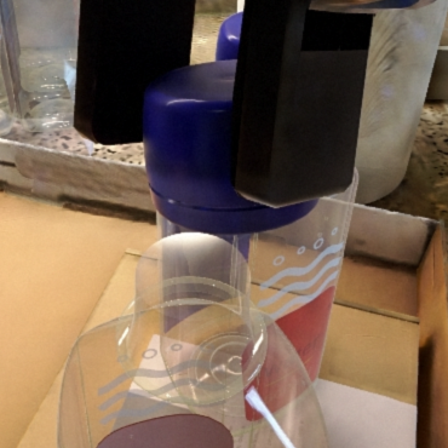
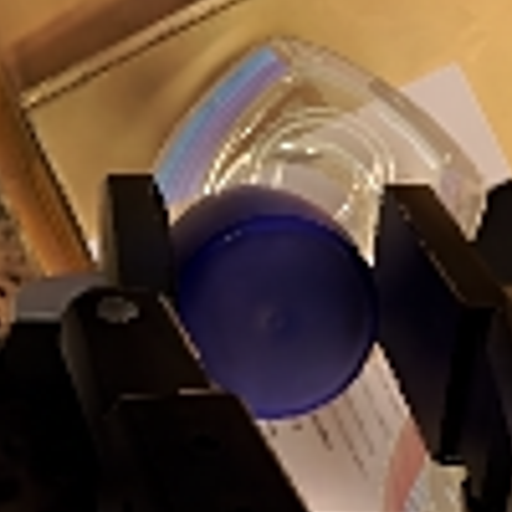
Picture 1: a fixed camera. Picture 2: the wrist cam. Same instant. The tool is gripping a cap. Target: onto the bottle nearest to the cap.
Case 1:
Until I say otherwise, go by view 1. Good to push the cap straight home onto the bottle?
No. Tilt the cap's back end 5.7° to the right and 15.1° toward the viewer, pivoting on its leading end. Move the cap 7 mm to the left. Then slide it straight on.

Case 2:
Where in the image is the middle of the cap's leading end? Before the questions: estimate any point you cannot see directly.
[235, 196]

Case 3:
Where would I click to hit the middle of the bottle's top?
[193, 273]

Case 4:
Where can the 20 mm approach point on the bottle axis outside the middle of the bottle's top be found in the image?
[194, 195]

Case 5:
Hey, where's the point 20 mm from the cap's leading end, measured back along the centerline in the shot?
[229, 87]

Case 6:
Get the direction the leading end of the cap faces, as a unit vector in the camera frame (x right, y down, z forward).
[0.08, 0.93, 0.35]

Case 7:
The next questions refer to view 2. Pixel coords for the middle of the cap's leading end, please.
[249, 279]

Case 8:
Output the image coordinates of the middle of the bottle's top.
[289, 233]

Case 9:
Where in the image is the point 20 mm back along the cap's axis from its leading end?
[273, 318]

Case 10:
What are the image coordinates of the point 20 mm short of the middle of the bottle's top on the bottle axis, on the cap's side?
[283, 245]

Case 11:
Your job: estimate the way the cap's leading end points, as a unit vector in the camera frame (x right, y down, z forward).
[-0.02, -0.16, 0.99]

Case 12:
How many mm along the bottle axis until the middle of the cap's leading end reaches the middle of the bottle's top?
20 mm

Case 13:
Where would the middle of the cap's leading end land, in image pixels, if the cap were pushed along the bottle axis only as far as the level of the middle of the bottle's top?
[258, 265]

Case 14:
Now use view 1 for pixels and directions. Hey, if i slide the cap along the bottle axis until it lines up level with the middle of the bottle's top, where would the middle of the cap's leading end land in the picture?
[230, 272]
